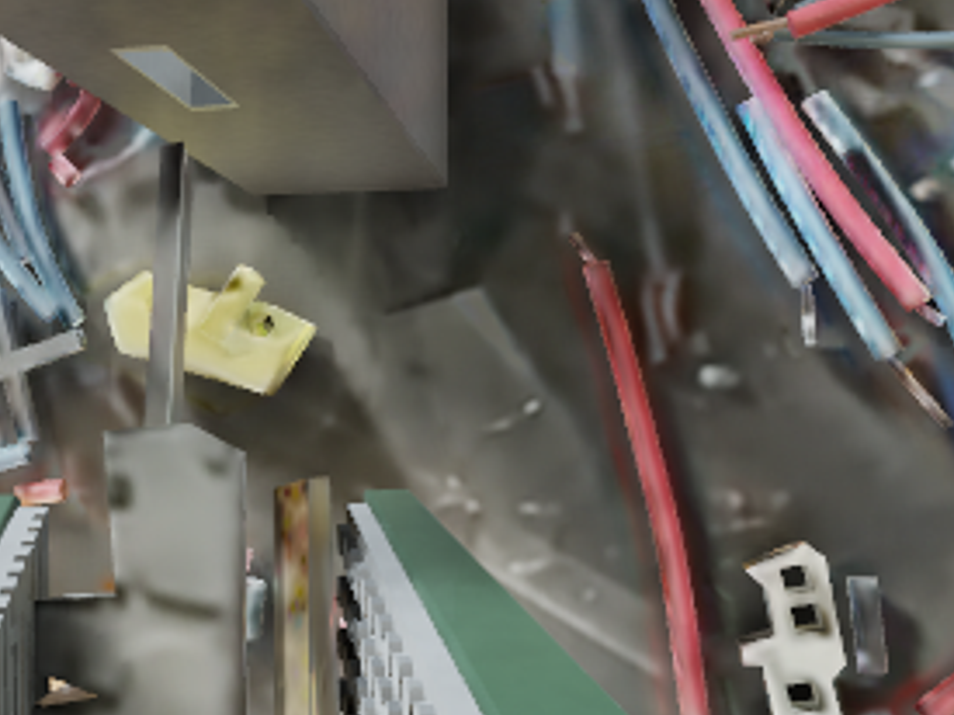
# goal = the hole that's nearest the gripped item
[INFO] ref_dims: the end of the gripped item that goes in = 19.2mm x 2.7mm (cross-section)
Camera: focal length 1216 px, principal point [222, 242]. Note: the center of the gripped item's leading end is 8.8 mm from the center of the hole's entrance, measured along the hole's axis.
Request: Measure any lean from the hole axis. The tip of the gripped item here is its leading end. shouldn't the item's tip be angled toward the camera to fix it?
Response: yes
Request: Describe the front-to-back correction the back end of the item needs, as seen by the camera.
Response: Leaning away from the camera
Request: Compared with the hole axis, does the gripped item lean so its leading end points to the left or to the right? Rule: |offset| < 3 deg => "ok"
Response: ok
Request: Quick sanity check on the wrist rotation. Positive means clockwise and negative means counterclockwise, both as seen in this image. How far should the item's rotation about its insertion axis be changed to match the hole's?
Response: -16°
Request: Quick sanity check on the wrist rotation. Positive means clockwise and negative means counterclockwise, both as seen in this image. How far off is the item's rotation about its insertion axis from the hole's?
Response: 16°
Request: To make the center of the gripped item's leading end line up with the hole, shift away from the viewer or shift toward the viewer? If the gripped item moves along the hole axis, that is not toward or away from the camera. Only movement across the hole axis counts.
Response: toward
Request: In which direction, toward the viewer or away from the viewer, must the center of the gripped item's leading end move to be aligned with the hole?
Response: toward
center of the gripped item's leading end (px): [178, 169]
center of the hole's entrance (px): [180, 81]
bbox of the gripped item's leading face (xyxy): [160, 141, 192, 194]
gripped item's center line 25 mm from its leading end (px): [171, 391]
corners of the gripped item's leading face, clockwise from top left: [160, 141], [183, 141], [192, 194], [173, 193]
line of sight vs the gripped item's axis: 72 deg
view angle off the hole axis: 74 deg
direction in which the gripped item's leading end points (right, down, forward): [0.02, -0.97, 0.26]
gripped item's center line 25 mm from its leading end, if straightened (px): [171, 393]
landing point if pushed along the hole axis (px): [180, 93]
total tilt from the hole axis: 7 deg
